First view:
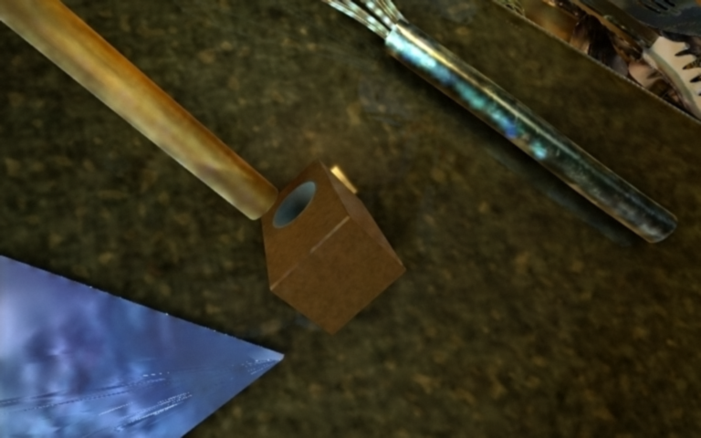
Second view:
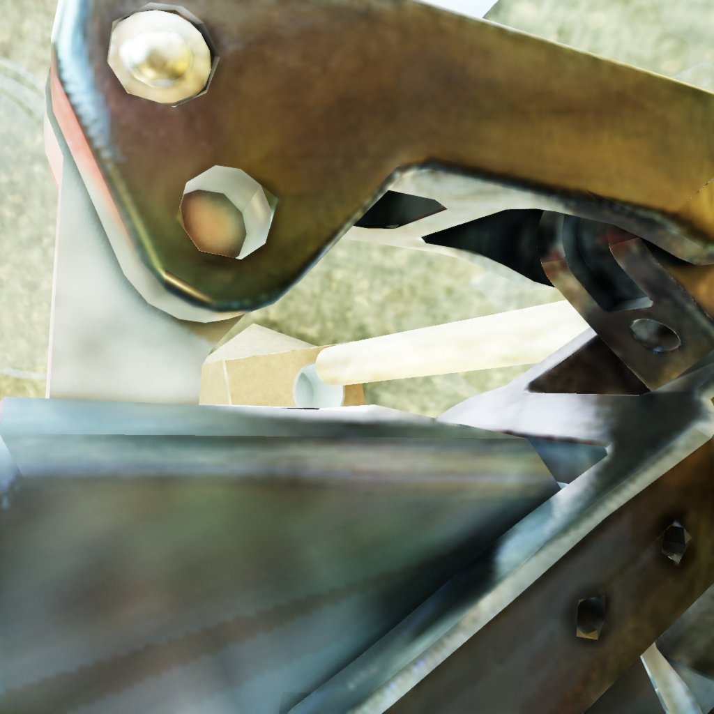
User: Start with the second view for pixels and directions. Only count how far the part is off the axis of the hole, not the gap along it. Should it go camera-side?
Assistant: Yes.
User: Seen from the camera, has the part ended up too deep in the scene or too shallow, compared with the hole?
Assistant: Too deep
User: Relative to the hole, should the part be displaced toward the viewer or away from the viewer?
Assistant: Toward the viewer
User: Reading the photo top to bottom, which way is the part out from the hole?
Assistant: Toward the top
